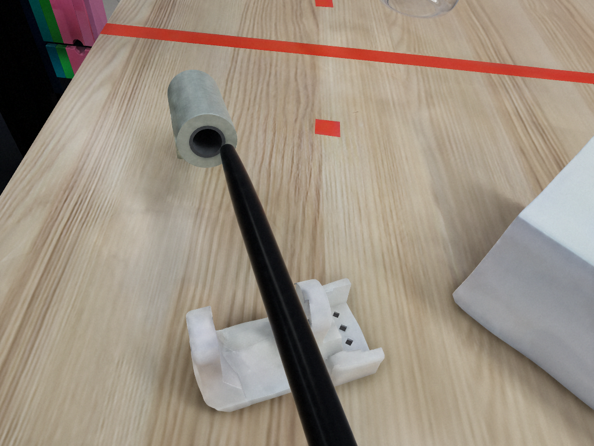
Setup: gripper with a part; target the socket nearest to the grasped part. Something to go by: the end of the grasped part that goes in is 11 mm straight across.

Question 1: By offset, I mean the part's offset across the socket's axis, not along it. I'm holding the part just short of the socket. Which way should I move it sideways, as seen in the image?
Left.
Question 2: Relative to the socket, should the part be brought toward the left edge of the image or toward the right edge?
It should be brought toward the left edge.
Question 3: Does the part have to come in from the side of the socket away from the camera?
No
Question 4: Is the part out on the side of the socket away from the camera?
No
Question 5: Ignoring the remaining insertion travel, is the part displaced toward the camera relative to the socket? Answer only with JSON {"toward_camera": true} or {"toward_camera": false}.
{"toward_camera": true}
